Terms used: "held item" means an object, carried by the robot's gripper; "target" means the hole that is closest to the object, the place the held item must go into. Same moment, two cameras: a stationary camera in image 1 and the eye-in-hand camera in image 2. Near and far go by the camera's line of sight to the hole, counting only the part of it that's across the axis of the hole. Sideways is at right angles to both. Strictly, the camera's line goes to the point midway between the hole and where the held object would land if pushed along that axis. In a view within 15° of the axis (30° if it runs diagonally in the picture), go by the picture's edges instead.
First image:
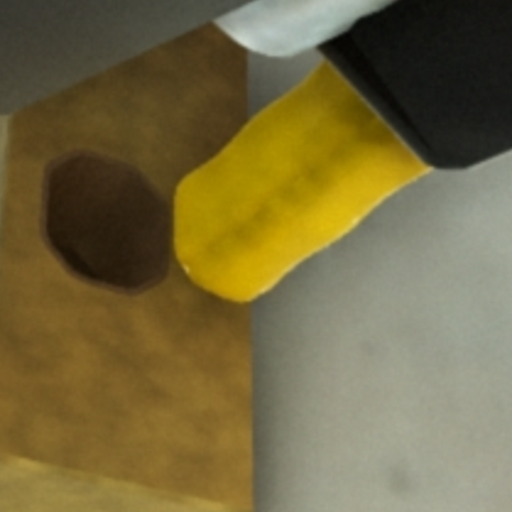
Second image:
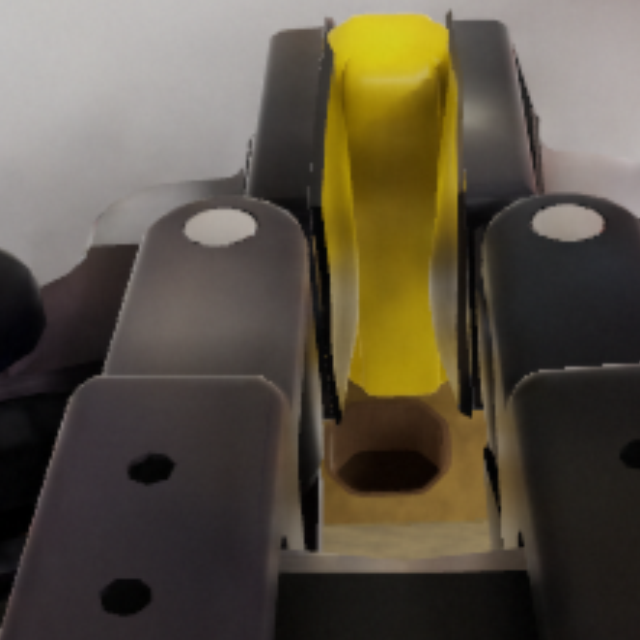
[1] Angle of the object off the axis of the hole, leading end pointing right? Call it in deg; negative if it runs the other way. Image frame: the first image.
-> -7
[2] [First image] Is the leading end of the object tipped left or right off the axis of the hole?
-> left
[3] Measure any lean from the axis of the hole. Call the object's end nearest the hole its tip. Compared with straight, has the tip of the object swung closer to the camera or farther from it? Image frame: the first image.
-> closer
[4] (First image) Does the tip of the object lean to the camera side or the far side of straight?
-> It leans to the camera side, by 5°.
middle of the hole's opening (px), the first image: (106, 220)
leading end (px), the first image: (209, 248)
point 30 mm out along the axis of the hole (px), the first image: (264, 18)
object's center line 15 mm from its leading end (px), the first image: (311, 165)
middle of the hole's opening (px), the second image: (387, 447)
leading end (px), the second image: (400, 369)
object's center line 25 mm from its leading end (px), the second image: (395, 234)
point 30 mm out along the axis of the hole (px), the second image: (383, 330)
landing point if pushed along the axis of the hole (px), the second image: (401, 380)
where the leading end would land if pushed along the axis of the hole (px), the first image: (193, 265)
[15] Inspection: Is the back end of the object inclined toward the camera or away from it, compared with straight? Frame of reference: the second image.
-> The back end is inclined 9° away from the camera.
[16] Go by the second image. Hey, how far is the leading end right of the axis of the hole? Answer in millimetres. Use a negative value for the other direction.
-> 1.8
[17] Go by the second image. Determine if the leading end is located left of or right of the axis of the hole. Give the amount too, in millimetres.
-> 1.8 mm right
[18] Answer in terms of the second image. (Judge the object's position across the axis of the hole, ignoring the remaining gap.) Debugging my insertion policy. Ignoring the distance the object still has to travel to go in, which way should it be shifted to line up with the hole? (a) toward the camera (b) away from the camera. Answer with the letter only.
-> a
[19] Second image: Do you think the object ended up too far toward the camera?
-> No
